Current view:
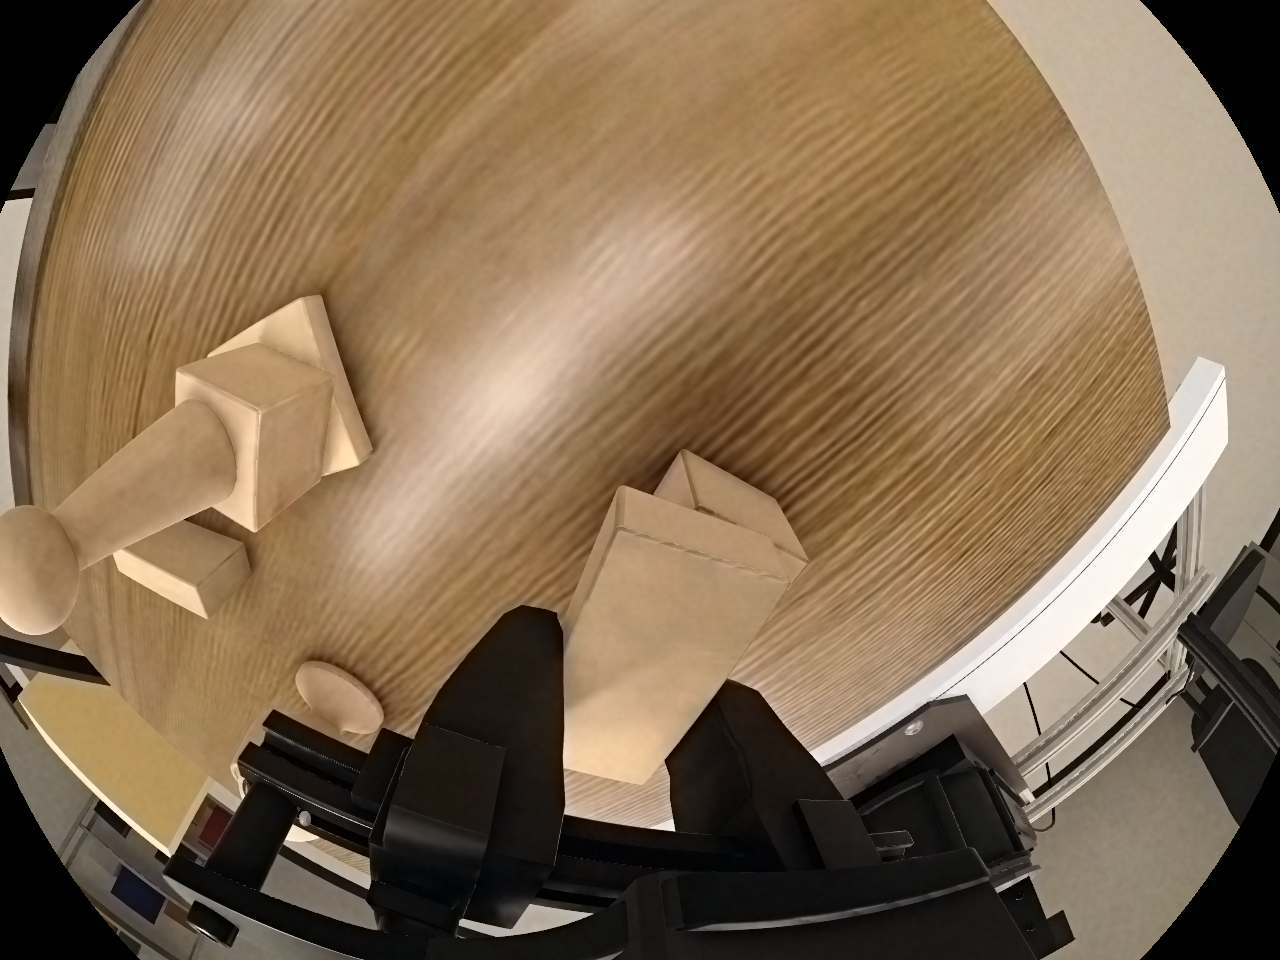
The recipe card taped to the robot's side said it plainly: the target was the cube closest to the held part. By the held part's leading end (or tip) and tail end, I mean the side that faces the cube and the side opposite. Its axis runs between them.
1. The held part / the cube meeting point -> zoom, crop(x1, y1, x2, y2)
crop(220, 340, 830, 950)
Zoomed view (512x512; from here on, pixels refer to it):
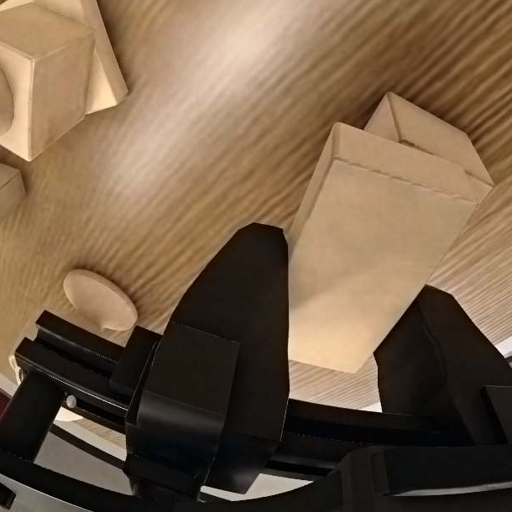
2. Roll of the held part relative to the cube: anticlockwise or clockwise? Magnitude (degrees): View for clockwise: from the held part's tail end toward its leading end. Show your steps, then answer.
Across its leading end, its midline runs from [288, 233] to [401, 265]
Matched to the cube, that would run from [290, 228] to [398, 270]
So it's rolled about 7° anticlockwise
=> anticlockwise, 7 degrees
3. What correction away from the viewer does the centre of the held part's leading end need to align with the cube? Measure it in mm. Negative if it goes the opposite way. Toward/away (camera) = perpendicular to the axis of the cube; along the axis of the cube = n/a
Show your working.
Leading end at [346, 251], cube at [418, 209]
Gap along the axis ≈ 10.4 mm
Pushed straight on, it lands at [347, 223]
Its miss has a component of 5.8 px away from the viewer
Scale that way ≈ 3.09 px/mm
Offset = 5.8 / 3.09 = 1.9 mm
=> -1.9
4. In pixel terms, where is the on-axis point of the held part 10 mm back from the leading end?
[347, 281]
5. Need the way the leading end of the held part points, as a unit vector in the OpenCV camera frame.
[-0.02, -0.40, 0.92]
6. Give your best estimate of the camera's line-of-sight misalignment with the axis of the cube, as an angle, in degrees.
38 degrees
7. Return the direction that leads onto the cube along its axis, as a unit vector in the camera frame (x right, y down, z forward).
[-0.01, -0.41, 0.91]
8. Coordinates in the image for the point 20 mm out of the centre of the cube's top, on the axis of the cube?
[431, 265]
